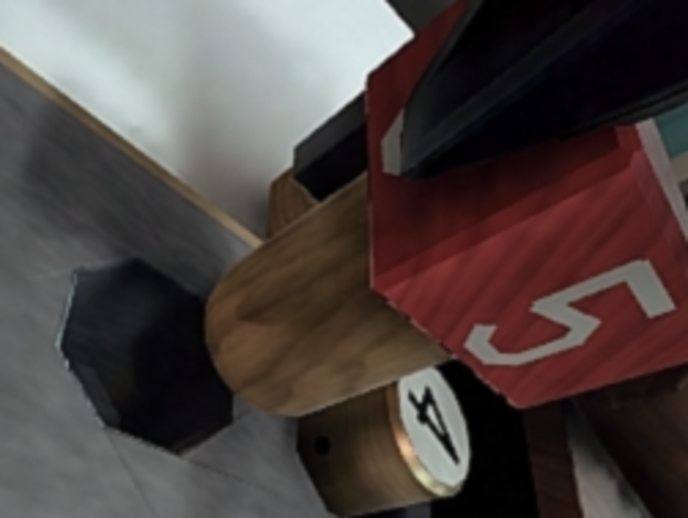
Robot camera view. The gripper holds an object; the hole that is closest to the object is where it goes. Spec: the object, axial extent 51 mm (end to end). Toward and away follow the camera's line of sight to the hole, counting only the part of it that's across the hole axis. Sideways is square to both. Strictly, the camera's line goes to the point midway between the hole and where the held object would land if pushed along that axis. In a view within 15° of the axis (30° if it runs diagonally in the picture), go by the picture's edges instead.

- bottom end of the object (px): x=257, y=346
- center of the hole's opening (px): x=158, y=351
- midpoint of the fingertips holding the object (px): x=505, y=226
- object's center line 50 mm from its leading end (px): x=641, y=147
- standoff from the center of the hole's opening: 0.0074 m
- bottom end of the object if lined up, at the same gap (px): x=190, y=330
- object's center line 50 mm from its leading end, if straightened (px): x=639, y=142

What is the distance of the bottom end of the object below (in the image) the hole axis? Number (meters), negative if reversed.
0.0067

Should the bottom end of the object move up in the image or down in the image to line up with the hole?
up

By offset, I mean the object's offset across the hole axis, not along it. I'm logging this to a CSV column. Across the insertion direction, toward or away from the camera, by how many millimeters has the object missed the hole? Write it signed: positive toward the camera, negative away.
-11.0

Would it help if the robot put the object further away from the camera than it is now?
No
